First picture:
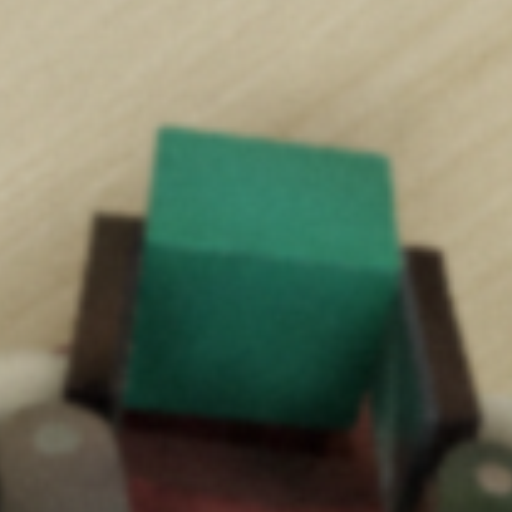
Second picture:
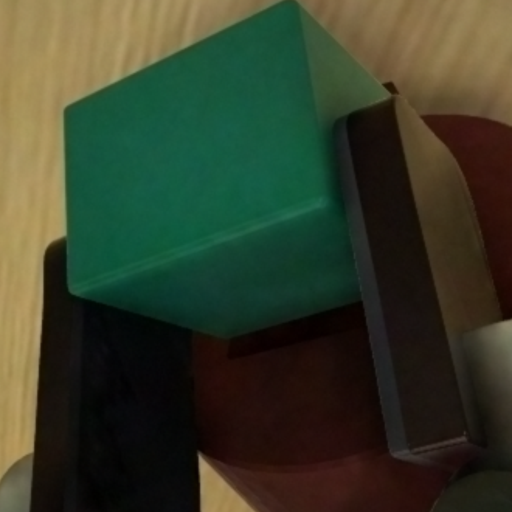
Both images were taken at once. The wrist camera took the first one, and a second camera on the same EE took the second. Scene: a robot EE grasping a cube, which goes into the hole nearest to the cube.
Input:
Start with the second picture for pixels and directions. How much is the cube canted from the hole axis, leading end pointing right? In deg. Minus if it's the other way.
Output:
14
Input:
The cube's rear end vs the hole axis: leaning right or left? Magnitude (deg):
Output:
left, 14°
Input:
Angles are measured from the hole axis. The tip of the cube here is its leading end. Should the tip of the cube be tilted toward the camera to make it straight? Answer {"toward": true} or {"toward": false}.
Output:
{"toward": true}
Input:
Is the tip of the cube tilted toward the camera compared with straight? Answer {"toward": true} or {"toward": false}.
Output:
{"toward": false}
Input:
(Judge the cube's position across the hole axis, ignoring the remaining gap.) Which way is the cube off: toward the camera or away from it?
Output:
Toward the camera, 1 mm.
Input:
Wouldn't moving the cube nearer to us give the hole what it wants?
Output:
No
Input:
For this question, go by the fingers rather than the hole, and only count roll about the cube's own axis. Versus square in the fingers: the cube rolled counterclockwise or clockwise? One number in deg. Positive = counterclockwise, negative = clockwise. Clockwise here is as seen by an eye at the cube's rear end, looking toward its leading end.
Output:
-1
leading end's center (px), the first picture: x=240, y=358
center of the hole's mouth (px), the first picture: x=231, y=412
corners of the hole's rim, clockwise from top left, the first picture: x=115, y=366, x=334, y=398, x=358, y=462, x=111, y=427
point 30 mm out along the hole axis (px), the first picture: x=268, y=217
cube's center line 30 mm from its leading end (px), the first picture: x=273, y=204
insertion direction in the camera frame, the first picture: [-0.19, 0.97, 0.14]
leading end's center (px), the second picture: x=314, y=227
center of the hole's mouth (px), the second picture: x=342, y=263
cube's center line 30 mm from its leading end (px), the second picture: x=185, y=153
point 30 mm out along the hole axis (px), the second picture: x=240, y=107
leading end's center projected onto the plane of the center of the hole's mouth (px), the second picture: x=341, y=267
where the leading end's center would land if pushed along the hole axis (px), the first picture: x=230, y=413
